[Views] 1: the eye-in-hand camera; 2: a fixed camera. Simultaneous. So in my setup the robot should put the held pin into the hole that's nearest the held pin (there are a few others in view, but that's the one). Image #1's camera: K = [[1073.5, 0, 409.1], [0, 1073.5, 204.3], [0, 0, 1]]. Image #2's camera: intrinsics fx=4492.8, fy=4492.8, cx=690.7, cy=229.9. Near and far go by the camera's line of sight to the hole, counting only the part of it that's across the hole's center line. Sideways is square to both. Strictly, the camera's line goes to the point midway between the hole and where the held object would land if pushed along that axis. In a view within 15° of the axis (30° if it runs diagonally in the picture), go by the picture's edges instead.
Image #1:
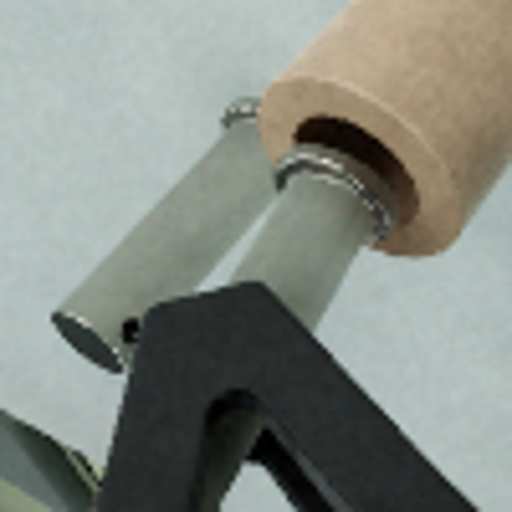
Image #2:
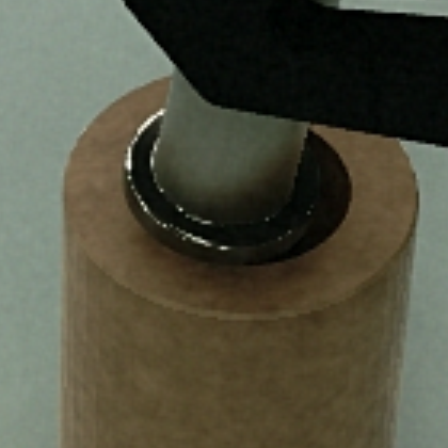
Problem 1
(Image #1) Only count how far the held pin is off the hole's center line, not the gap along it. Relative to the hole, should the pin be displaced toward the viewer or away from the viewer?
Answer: Toward the viewer

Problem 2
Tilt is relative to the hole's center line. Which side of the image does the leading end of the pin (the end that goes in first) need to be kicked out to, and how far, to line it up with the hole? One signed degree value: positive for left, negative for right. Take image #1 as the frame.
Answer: -8°

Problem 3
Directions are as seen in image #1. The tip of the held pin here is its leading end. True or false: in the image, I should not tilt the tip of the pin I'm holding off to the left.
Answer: True

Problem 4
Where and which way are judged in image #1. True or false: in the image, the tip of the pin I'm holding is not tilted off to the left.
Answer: False
